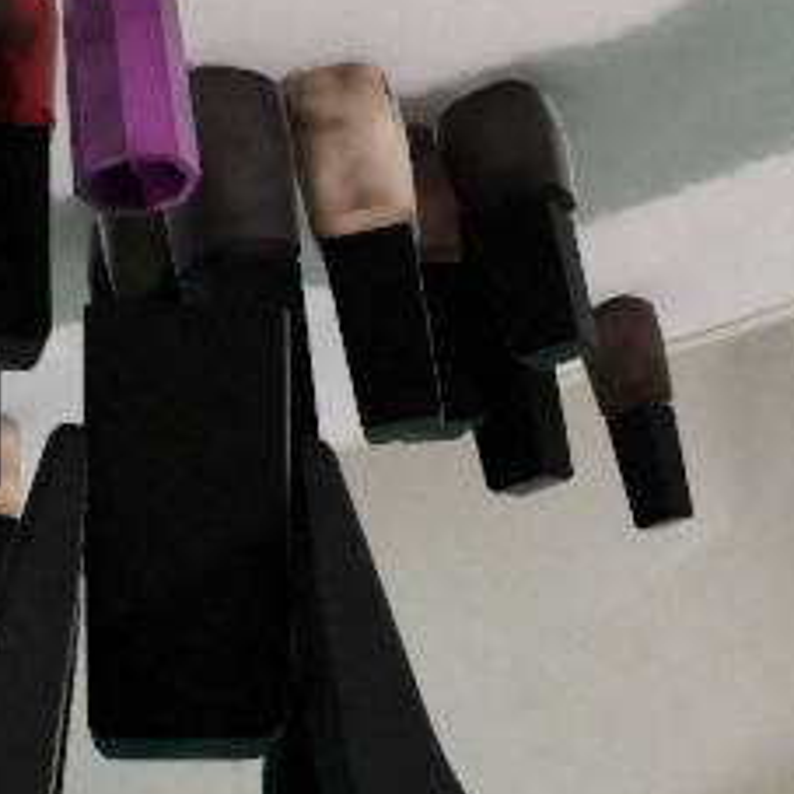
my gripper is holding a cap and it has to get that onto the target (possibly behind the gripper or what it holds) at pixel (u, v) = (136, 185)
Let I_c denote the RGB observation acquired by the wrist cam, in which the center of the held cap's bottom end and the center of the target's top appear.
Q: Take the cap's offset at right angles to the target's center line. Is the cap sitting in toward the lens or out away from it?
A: in
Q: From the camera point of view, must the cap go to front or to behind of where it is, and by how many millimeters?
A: To behind, 8.8 mm
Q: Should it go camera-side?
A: No.
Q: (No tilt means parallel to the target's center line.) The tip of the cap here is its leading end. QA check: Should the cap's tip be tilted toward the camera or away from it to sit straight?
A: The tip should be tilted 7° toward the camera.
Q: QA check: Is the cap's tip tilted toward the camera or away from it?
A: The tip is tilted 7° away from the camera.
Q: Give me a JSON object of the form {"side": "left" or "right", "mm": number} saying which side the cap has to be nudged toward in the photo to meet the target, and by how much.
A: {"side": "left", "mm": 3.1}
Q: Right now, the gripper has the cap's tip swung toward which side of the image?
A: Right
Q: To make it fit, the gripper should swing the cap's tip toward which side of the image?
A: Left
